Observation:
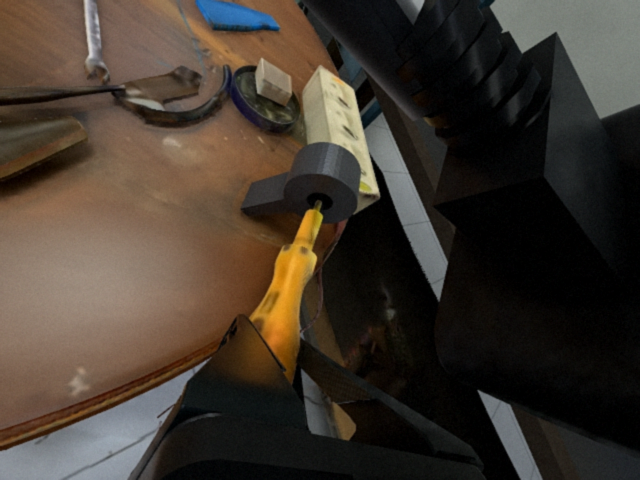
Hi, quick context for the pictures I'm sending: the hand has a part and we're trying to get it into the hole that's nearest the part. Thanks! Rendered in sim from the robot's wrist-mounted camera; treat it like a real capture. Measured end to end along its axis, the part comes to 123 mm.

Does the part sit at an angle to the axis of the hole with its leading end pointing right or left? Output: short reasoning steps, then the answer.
Leading end at (319, 202)
50 mm back along its center line: (294, 269)
If it were straight, that would be at (303, 271)
The difference has a component of 9.2 px left
At about 1.83 px/mm, that's 9.2 / 1.83 = 5.0 mm
Its tail end leans asin(5.0 / 50) = 6° that way, so its leading end points right
Answer: Right

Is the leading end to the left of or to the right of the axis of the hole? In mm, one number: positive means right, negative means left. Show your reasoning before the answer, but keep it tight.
Leading end at (319, 202), hole at (319, 201)
Gap along the axis ≈ 0.6 mm
Pushed straight in, it lands at (319, 201)
Its miss has a component of 0.5 px left
Scale that way ≈ 1.52 px/mm
Offset = 0.5 / 1.52 = 0.3 mm
Answer: -0.3

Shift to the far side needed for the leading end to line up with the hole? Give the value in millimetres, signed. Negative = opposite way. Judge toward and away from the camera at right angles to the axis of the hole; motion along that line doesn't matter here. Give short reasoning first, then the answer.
Leading end at (319, 202), hole at (319, 201)
Gap along the axis ≈ 0.6 mm
Pushed straight in, it lands at (319, 201)
Its miss has a component of 0.1 px to the near side
Scale that way ≈ 0.99 px/mm
Offset = 0.1 / 0.99 = 0.1 mm
Answer: 0.1
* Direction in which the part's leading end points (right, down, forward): [0.27, -0.82, 0.51]
